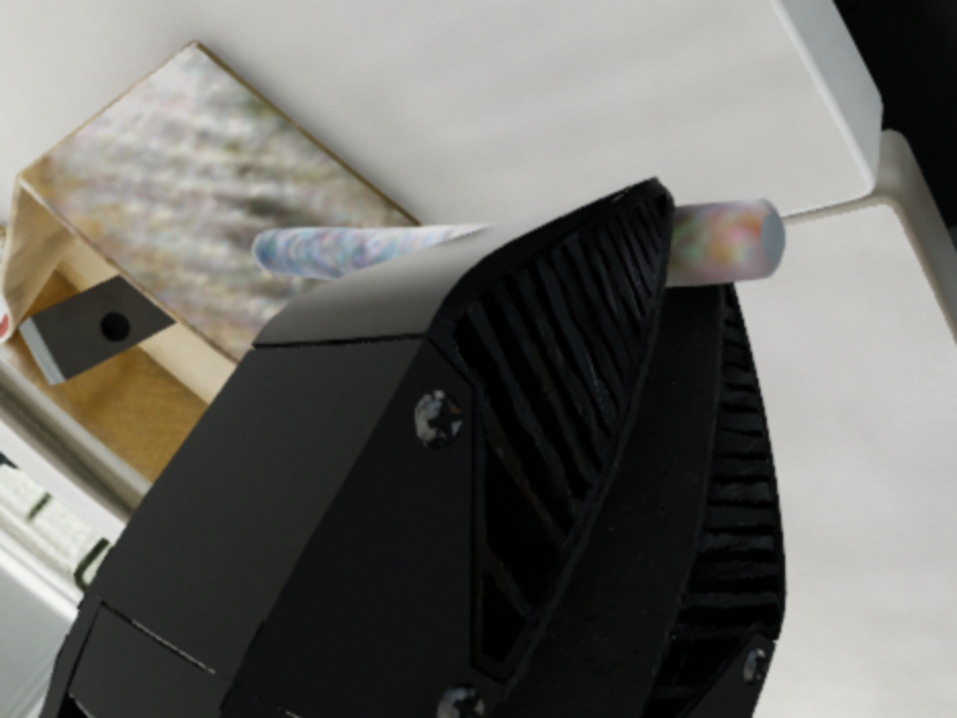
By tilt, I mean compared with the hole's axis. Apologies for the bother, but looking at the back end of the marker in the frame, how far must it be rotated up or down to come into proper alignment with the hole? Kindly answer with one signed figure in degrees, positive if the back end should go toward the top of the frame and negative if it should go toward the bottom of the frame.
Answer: +11.9°
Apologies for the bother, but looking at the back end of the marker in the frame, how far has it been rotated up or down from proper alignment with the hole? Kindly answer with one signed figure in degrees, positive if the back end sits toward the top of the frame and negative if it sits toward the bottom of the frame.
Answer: -11.9°
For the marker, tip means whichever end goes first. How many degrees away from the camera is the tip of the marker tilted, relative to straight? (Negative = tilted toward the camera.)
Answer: 5.6°
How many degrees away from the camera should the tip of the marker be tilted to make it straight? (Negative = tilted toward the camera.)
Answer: -5.6°
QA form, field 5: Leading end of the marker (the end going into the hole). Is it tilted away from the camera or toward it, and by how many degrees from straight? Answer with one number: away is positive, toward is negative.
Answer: 5.6°
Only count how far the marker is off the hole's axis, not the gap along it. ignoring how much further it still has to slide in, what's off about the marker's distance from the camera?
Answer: it's too far
